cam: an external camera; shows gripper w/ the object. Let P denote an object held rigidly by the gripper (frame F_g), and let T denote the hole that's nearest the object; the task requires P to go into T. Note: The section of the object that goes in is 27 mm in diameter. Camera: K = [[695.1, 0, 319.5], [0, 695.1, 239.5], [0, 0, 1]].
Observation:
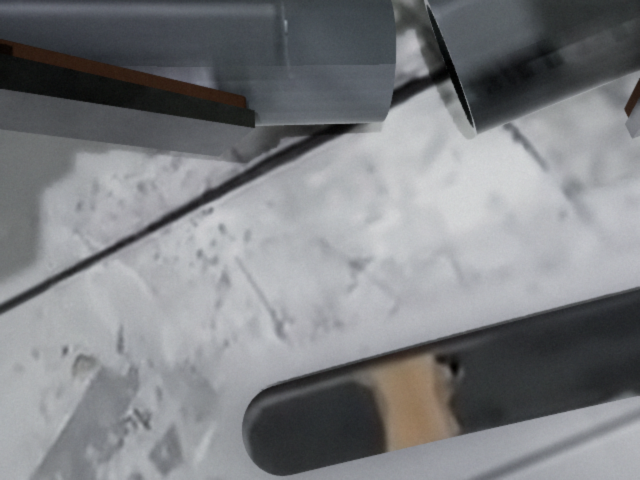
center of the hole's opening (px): (452,66)
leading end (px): (382,59)
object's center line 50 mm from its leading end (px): (144,56)
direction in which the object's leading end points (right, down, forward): [0.99, -0.02, 0.12]
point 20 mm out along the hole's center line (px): (369,101)
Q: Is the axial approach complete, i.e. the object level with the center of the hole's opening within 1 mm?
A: no
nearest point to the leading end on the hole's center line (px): (395,90)
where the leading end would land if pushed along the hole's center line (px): (441,32)
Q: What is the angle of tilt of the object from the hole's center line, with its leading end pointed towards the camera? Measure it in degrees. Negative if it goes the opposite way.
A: -15
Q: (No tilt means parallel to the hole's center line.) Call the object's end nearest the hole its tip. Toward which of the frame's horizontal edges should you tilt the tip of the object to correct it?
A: Toward the top edge
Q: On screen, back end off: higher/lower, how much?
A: Higher, 23°
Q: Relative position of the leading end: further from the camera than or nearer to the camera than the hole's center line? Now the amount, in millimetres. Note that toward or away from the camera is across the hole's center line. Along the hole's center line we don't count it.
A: Can't tell exactly from this view: somewhere between 10.0 mm nearer and 6.0 mm further. I'd look again from closer, or from another side.
